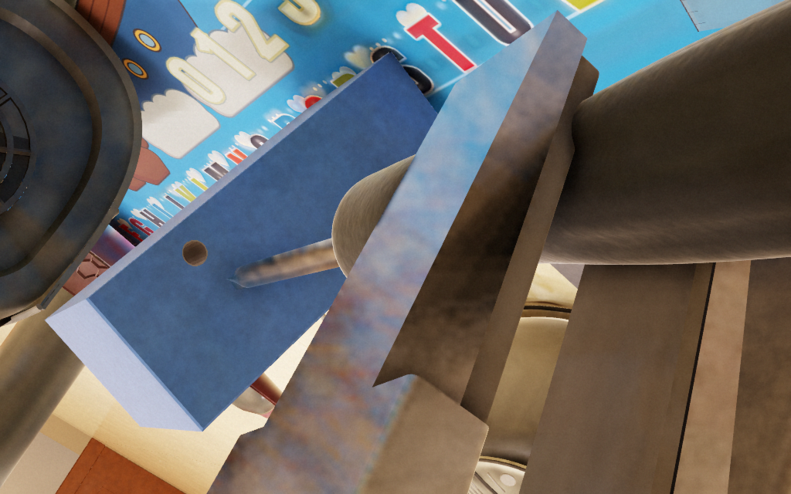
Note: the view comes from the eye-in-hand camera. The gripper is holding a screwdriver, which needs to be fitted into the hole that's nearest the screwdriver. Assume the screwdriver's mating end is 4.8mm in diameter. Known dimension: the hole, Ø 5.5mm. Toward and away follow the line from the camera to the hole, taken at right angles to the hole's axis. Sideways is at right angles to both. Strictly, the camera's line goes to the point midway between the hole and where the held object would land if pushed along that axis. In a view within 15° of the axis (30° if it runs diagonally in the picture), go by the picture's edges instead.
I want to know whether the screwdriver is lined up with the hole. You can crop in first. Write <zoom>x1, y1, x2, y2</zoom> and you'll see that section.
<zoom>120, 170, 300, 350</zoom>
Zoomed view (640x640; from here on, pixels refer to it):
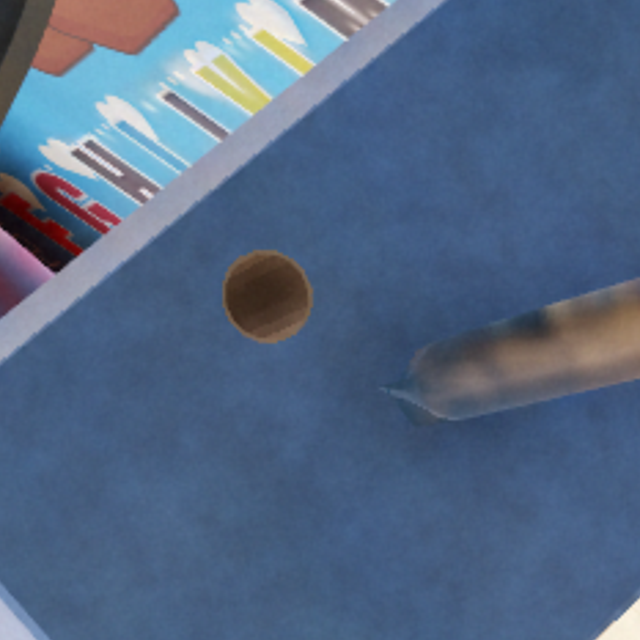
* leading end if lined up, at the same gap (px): (347, 257)
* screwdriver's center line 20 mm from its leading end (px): (508, 364)
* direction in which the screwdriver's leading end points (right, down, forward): [-0.46, 0.11, 0.88]
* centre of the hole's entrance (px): (267, 296)

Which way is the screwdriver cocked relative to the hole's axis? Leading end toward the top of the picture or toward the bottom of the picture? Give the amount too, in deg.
1 degree up
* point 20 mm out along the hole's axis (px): (367, 248)
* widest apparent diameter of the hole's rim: 87 px
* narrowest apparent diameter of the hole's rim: 81 px
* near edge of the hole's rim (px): (228, 311)
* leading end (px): (397, 393)
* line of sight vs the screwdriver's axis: 18 degrees
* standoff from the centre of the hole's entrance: 16.3 mm

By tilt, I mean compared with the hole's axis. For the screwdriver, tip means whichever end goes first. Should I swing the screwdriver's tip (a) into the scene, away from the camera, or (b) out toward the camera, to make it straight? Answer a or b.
b
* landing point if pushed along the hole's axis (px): (313, 423)
